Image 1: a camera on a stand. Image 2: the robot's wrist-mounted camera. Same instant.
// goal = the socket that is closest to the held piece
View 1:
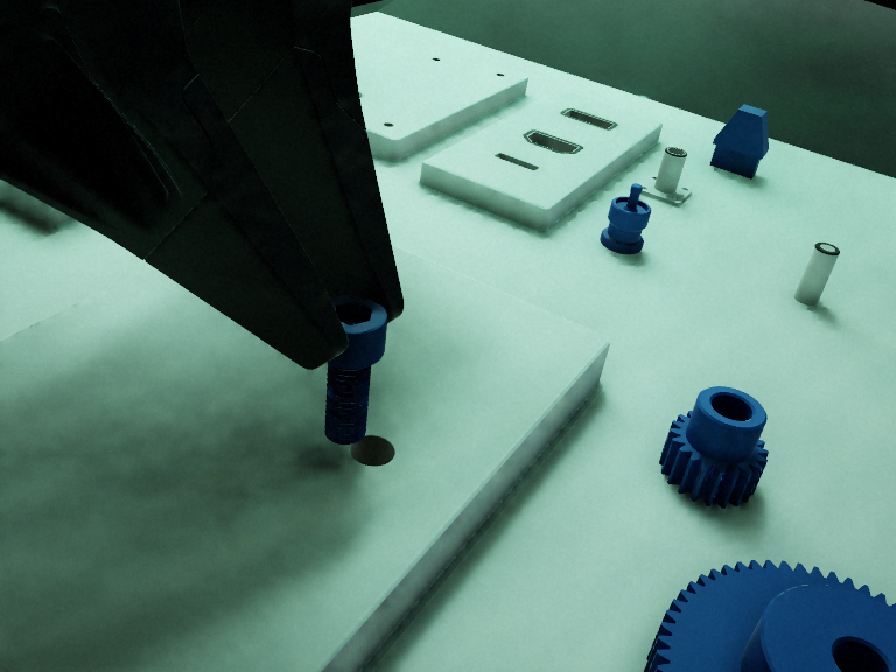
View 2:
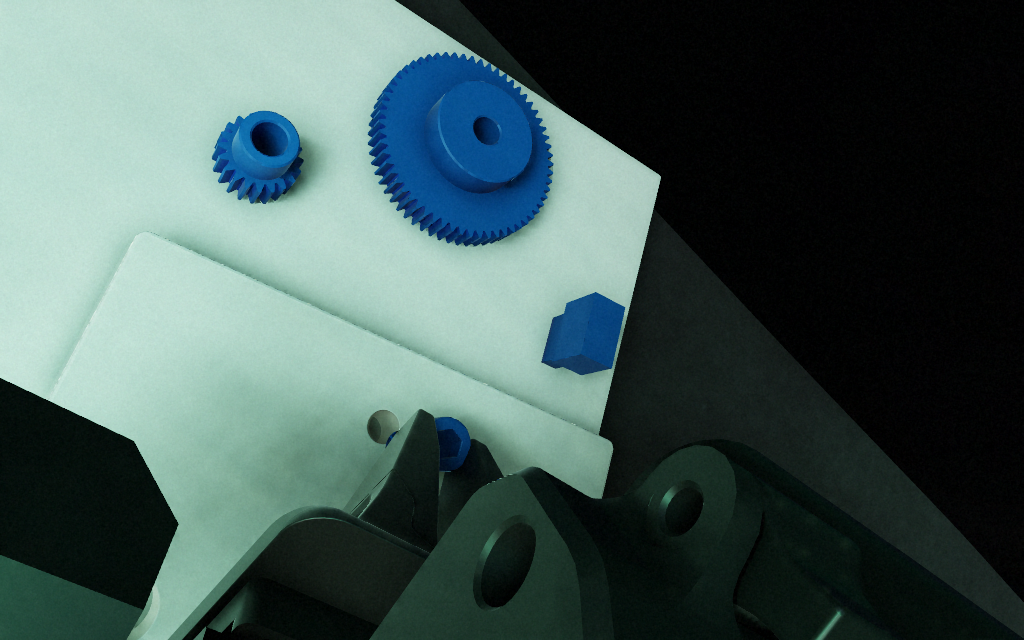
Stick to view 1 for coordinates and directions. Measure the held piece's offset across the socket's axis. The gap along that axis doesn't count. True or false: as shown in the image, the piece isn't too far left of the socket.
False

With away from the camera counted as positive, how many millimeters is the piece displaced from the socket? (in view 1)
-1.4 mm

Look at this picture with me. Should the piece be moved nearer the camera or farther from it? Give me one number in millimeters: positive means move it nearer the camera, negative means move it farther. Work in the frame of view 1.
-1.4 mm

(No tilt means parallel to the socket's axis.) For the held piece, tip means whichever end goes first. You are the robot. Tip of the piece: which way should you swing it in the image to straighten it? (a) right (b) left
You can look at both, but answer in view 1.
b
